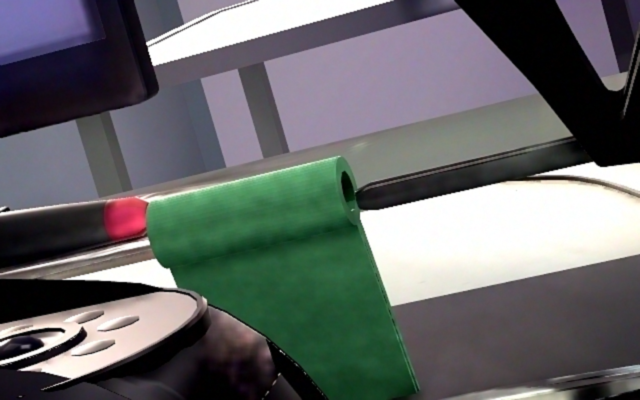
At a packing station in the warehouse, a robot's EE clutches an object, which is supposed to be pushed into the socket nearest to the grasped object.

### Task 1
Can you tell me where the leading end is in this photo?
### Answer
(358, 199)

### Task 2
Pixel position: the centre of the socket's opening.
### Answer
(348, 190)

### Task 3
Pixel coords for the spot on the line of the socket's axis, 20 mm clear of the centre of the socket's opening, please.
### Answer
(415, 175)

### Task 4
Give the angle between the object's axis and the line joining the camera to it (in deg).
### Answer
74.2 degrees

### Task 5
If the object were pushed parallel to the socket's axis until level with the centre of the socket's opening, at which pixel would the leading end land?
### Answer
(349, 201)

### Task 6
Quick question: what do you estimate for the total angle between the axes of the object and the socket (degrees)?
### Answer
0.5 degrees
